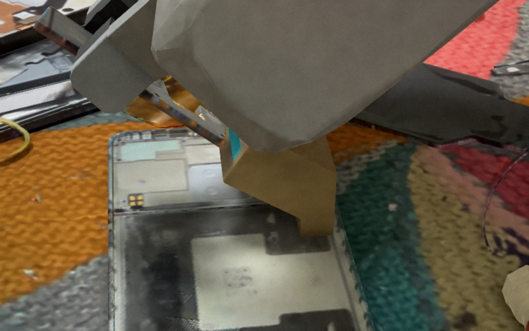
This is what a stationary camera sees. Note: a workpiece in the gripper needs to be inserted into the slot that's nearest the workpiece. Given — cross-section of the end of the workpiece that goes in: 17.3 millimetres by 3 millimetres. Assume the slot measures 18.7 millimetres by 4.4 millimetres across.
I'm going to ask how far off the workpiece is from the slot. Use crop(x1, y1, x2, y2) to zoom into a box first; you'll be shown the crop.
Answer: crop(130, 90, 270, 230)
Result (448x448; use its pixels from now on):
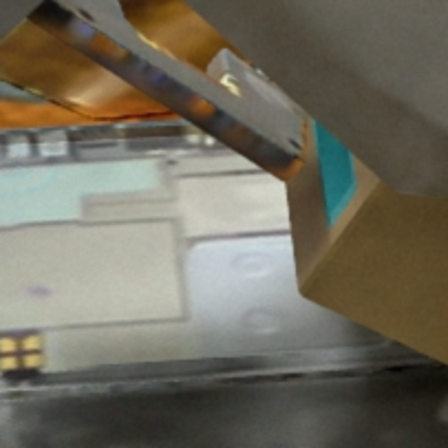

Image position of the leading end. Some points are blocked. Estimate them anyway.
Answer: [305, 149]

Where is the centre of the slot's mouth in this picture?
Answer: [333, 146]

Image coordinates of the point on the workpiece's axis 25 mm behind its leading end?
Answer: [91, 8]

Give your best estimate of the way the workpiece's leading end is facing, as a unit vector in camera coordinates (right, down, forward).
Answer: [0.79, 0.52, 0.33]

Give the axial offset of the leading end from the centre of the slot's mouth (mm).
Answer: 3 mm

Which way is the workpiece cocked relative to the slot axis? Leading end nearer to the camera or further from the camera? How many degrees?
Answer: nearer, 2.8°

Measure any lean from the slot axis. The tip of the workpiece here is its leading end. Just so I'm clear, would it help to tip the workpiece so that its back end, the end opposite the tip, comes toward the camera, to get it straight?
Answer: Yes

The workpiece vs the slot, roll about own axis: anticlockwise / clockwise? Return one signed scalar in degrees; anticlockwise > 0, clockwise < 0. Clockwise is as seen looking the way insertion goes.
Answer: 6.8

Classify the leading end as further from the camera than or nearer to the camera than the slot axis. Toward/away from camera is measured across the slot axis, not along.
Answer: nearer

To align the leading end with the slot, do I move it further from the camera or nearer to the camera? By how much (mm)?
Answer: further, 3 mm

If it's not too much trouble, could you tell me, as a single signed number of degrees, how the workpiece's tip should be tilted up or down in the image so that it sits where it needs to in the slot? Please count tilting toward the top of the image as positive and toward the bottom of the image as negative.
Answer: +7.0°

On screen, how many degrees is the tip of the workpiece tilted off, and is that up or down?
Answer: 7.0°, down
